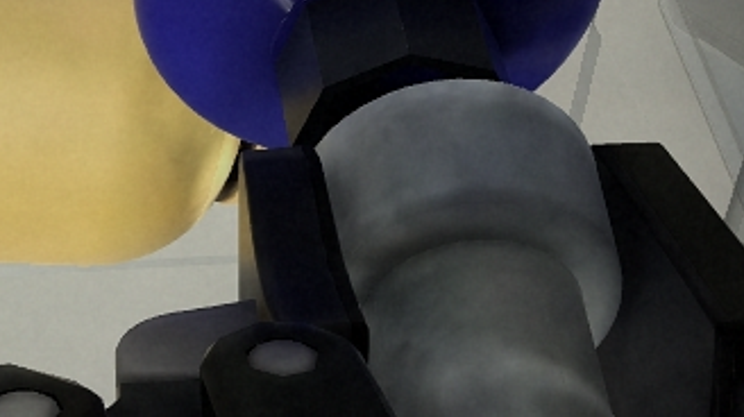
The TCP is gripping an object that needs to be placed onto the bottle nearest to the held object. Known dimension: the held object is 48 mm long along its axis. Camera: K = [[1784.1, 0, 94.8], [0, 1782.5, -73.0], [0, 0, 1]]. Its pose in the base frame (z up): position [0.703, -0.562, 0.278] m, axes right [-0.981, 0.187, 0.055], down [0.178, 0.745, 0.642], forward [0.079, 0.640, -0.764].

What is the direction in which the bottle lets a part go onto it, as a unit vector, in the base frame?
[0.00, 0.00, -1.00]
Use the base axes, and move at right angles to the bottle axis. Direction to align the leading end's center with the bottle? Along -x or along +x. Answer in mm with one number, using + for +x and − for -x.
2.1
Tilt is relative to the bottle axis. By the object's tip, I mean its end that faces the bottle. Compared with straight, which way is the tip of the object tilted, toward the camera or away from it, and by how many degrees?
Away from the camera, 5°
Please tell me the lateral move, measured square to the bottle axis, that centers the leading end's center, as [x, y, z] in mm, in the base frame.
[2.1, 0.1, 0.0]
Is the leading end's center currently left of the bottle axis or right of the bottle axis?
right
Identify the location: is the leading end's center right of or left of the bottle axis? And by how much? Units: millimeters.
right, 2.1 mm
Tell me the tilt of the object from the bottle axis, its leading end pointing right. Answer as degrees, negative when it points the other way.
1
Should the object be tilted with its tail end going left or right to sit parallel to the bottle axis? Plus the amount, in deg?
right, 1°
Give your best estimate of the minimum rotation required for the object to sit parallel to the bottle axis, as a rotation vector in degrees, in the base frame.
[-5, -1, 0]
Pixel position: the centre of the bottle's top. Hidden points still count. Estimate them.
[407, 137]
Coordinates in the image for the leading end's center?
[444, 190]
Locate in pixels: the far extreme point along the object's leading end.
[470, 289]
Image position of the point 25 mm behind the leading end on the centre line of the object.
[497, 400]
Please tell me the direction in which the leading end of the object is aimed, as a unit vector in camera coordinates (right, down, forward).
[-0.02, -0.57, 0.82]
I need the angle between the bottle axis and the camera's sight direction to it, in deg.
48°
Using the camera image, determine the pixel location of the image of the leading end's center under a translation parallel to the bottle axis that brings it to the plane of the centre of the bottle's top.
[429, 133]
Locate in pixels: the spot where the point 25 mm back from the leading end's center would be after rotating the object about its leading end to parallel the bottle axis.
[505, 416]
